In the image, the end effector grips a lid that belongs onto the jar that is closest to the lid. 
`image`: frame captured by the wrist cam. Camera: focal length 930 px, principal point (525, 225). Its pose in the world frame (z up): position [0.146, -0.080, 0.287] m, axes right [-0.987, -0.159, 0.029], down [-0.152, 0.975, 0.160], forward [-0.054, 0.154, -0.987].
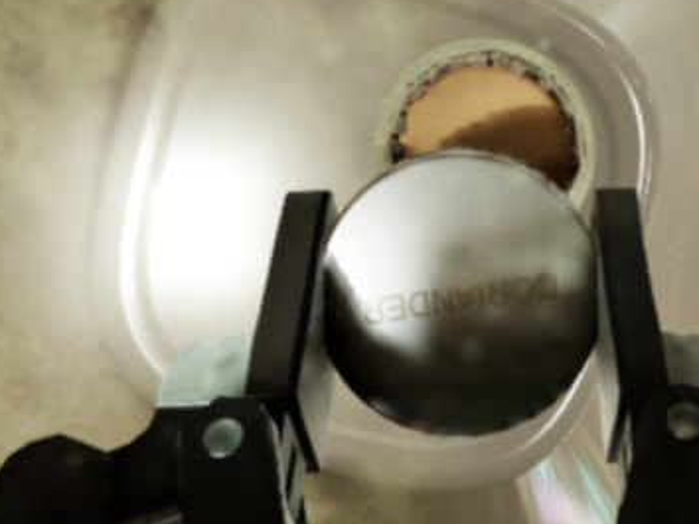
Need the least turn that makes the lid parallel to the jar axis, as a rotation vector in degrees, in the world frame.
[-4, -1, 0]

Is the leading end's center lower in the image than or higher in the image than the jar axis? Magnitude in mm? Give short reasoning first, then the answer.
Leading end at (462, 283), jar at (483, 158)
Gap along the axis ≈ 8.2 mm
Pushed straight on, it lands at (464, 272)
Its miss has a component of 114.5 px toward the bottom of the picture
Scale that way ≈ 5.76 px/mm
Offset = 114.5 / 5.76 = 19.9 mm
=> Lower, 19.9 mm

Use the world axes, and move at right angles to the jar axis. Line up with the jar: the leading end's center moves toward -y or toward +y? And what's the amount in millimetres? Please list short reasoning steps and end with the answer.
Move to the right ≈ 3.5 mm, along [-0.99, -0.16, 0.00]
Move toward the bottom of the picture ≈ -19.9 mm, along [-0.16, 0.99, 0.00]
y: 3.5 × -0.16 + -19.9 × 0.99 = -20.3 mm
=> -y, 20.3 mm

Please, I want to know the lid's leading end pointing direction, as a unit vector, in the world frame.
[-0.01, 0.07, -1.00]

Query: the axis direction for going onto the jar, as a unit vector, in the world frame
[0.00, 0.00, -1.00]

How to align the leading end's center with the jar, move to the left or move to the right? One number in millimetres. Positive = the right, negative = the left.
+3.5

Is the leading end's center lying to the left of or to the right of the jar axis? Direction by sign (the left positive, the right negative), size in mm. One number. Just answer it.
+3.5
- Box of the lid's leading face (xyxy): [327, 147, 597, 415]
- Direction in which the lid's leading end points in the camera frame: [-0.03, -0.09, 1.00]
